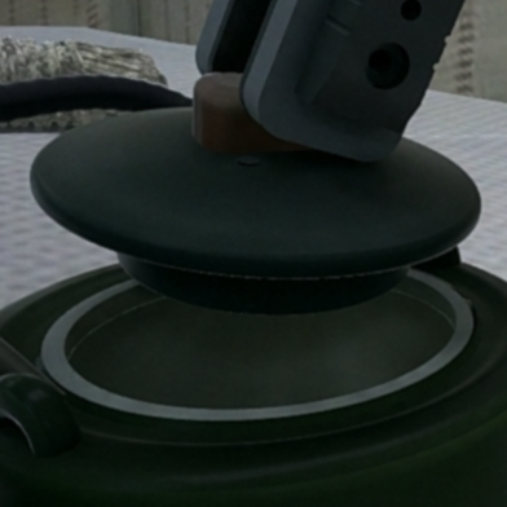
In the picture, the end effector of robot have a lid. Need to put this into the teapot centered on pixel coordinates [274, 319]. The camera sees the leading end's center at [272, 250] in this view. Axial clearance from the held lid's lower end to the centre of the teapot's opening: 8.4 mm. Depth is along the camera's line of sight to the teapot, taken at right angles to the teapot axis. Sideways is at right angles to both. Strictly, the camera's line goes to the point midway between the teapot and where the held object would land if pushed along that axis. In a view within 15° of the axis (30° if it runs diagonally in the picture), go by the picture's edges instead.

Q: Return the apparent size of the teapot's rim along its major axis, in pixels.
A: 393

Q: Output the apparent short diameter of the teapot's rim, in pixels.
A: 147

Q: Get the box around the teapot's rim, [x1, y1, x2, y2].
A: [63, 258, 456, 408]

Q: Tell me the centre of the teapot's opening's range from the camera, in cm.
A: 14.6 cm

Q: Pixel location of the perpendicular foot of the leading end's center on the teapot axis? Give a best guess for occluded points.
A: [272, 267]

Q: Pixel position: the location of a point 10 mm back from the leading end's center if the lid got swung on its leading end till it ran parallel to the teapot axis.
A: [269, 188]

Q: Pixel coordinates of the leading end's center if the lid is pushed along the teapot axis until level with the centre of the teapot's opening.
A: [274, 300]

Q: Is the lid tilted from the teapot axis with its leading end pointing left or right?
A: left

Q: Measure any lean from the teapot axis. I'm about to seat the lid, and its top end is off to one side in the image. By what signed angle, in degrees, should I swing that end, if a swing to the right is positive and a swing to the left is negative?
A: -5°

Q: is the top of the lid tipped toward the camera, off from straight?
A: yes

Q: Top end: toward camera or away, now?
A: toward

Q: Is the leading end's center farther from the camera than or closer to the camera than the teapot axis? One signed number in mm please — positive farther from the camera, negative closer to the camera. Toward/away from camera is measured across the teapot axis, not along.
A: 7.7
